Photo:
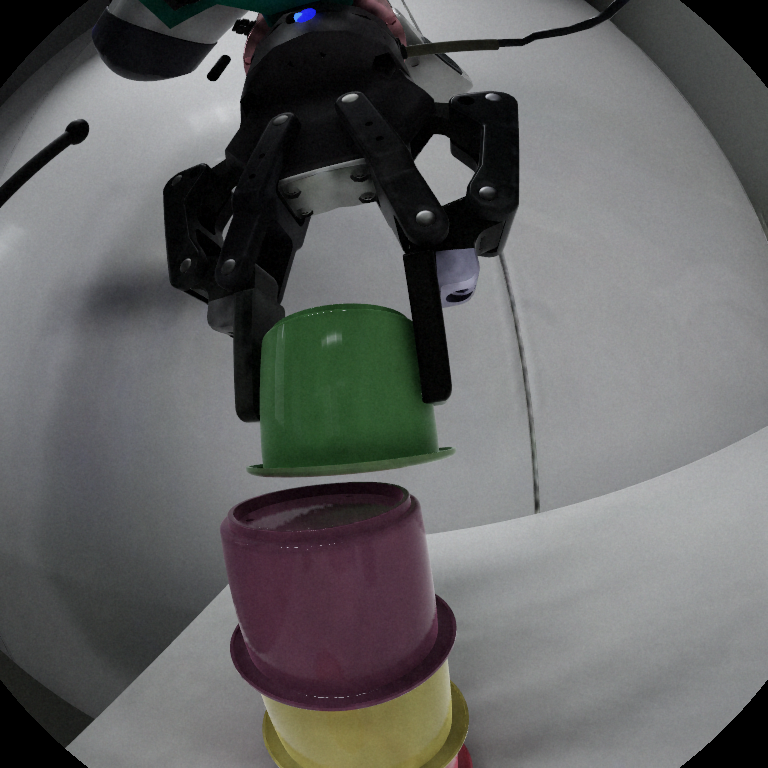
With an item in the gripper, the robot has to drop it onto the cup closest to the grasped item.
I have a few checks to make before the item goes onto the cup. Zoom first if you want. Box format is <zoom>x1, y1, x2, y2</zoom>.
<zoom>70, 250, 480, 660</zoom>
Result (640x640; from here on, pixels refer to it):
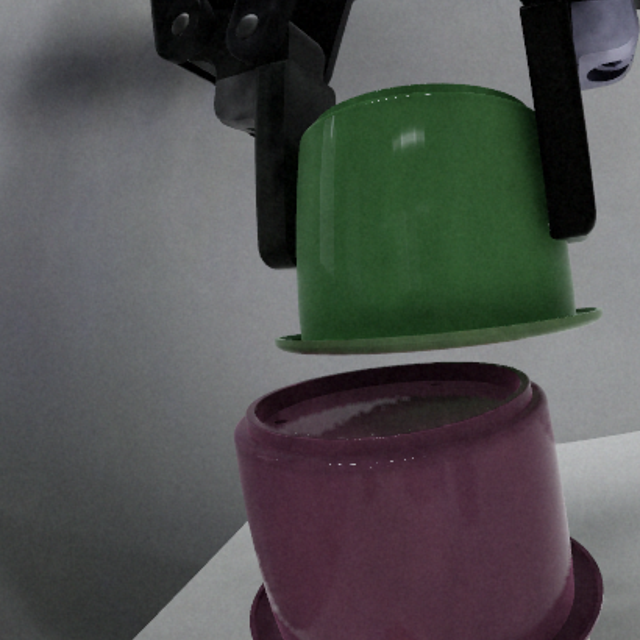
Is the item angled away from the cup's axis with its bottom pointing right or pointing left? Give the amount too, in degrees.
1° left
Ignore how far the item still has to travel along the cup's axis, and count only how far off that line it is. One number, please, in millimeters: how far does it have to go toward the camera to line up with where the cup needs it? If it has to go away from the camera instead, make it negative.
+10 mm
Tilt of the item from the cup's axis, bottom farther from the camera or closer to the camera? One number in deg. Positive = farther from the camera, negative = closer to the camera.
-5
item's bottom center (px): (440, 337)
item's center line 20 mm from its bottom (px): (429, 221)
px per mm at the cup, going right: 6.6
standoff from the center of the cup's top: 6 mm
